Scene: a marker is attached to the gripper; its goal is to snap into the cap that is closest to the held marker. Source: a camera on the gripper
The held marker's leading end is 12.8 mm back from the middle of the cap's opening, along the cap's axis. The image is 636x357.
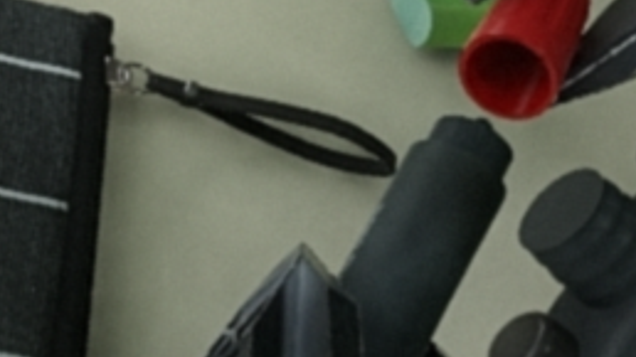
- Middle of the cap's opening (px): (507, 77)
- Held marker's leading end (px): (485, 120)
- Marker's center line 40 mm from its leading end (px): (385, 305)
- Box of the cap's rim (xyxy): [464, 39, 551, 114]
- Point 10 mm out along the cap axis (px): (491, 108)
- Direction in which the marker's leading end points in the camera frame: [0.47, -0.79, 0.39]
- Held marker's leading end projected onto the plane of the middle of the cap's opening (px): (506, 80)

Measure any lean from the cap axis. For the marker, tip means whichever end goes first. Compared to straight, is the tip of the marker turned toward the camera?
Yes

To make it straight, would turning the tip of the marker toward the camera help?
No

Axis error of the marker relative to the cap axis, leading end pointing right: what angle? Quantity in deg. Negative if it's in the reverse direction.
0.6

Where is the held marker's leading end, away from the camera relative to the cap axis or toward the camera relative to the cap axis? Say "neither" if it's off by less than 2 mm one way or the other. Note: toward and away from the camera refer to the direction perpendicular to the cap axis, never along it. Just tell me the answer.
neither
